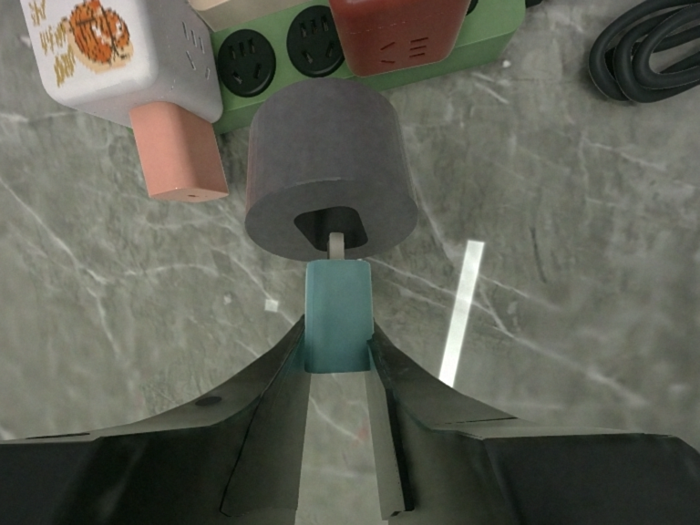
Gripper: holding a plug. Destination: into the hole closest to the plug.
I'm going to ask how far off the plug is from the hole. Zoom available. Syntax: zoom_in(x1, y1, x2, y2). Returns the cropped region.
zoom_in(230, 140, 490, 400)
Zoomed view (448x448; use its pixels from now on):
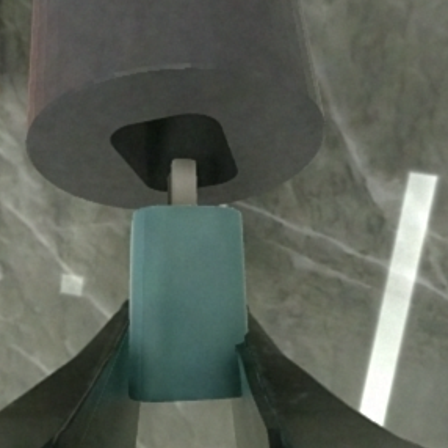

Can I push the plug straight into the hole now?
No. Swing the plug's rear end 3.3° to the right and 7.9° nearer to the camera, pivoting on its leading end. Roll it 21.8° anticlockwise, as seen from its rear end. Then push it straight in.

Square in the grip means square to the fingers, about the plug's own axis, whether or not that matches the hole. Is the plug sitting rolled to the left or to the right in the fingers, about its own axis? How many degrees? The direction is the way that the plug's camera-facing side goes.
right, 8.4°

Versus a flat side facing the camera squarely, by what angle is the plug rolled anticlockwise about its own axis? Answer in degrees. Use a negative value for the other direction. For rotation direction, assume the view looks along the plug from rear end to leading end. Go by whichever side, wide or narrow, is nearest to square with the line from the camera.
-6.9
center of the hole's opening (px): (179, 158)
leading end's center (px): (180, 167)
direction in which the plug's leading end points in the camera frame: [-0.02, -0.97, 0.23]
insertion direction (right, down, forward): [-0.08, -0.93, 0.36]
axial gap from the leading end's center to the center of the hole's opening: 3 mm
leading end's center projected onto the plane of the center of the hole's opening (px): (180, 158)
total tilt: 8.5°
